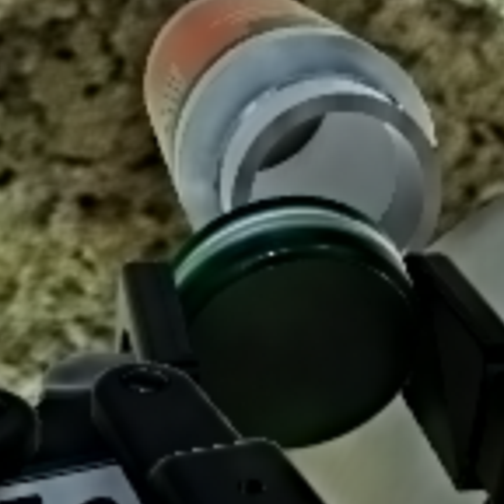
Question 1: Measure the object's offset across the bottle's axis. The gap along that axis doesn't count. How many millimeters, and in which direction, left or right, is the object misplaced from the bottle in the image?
12.8 mm, left
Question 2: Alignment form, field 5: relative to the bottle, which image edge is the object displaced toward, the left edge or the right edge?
Left edge
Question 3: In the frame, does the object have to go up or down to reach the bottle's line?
It has to go up in the frame.
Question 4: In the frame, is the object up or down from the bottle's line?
It's down from the line in the frame.
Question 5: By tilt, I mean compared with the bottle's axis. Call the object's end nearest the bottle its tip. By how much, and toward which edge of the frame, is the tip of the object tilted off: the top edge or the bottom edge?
14° toward the top edge
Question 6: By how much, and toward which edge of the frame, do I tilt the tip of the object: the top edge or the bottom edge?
14° toward the bottom edge
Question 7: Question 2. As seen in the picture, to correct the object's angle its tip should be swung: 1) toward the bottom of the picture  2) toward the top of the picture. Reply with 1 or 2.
1
